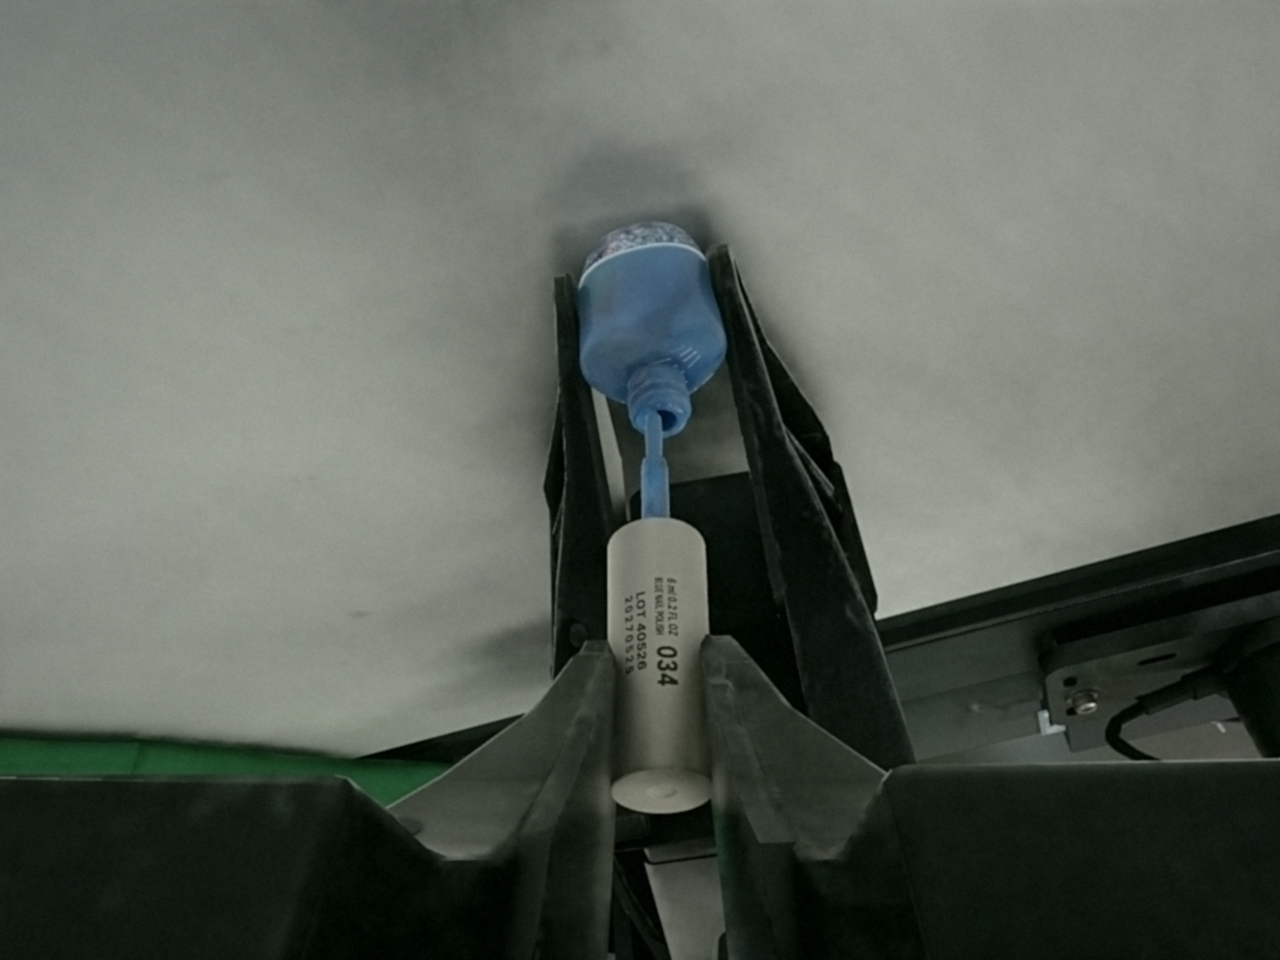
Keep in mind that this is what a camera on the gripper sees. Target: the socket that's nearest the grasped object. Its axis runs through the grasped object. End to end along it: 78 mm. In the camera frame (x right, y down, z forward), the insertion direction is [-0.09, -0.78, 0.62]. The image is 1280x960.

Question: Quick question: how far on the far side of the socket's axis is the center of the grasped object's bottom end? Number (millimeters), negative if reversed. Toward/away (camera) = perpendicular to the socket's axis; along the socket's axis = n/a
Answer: -4

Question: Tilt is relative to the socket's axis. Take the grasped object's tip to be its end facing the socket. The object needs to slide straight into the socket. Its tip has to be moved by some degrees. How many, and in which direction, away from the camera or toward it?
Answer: 5 degrees, toward the camera.

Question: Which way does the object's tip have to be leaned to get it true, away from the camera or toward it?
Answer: Toward

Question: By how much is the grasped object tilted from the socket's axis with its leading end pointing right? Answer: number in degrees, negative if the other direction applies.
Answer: 4

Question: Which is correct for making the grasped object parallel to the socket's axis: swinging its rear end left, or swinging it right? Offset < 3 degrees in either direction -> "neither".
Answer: right

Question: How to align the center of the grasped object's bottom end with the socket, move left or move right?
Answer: right

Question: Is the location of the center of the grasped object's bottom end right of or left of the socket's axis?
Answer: left

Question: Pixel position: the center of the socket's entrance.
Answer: [661, 421]

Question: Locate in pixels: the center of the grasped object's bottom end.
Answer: [653, 412]

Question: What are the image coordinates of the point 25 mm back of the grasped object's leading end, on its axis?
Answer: [655, 508]

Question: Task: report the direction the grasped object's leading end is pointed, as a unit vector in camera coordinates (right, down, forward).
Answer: [-0.01, -0.73, 0.68]

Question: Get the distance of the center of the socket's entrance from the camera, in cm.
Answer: 18.5 cm

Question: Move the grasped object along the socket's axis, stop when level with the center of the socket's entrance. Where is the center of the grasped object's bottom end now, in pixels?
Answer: [652, 407]

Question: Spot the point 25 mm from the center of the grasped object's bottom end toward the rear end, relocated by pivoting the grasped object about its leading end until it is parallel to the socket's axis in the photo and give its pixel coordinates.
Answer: [666, 514]
